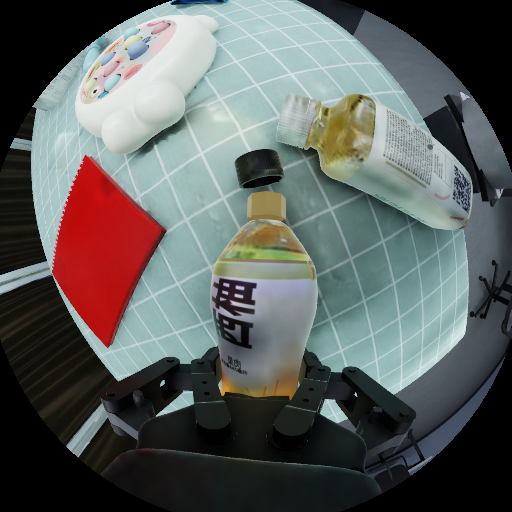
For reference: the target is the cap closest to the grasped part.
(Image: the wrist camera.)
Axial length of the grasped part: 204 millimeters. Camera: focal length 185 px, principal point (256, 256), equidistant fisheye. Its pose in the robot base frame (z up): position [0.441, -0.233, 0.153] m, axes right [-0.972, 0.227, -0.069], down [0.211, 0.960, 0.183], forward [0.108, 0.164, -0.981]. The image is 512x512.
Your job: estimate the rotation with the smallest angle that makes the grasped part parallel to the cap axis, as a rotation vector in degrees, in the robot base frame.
[-12, 0, 14]

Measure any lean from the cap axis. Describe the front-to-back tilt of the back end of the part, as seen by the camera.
Leaning toward the camera

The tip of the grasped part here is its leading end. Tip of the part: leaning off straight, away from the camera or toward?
Away

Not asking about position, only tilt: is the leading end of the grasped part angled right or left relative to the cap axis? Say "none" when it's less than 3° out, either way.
Right

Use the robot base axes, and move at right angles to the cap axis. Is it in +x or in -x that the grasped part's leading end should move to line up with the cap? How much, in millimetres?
0 mm

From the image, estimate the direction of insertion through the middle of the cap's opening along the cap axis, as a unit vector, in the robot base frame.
[0.00, -1.00, -0.01]

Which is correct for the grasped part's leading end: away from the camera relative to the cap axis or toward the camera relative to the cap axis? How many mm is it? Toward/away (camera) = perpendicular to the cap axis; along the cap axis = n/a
Unclear from this view: somewhere between 5 mm toward and 8 mm away. I'd look again from closer, or from another side.

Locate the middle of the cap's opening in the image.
(262, 182)

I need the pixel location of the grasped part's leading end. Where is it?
(266, 197)

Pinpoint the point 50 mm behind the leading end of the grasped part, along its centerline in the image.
(264, 273)

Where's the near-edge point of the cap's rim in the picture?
(261, 177)

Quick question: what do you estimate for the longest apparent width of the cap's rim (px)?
40 px

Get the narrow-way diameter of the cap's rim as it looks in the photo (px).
9 px

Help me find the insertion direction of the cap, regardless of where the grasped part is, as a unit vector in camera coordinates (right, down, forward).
[-0.23, -0.96, -0.16]

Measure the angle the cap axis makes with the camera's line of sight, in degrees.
77°

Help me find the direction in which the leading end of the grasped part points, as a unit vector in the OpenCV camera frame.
[0.03, -1.00, 0.03]

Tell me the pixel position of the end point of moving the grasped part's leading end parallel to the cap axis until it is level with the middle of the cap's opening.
(263, 182)
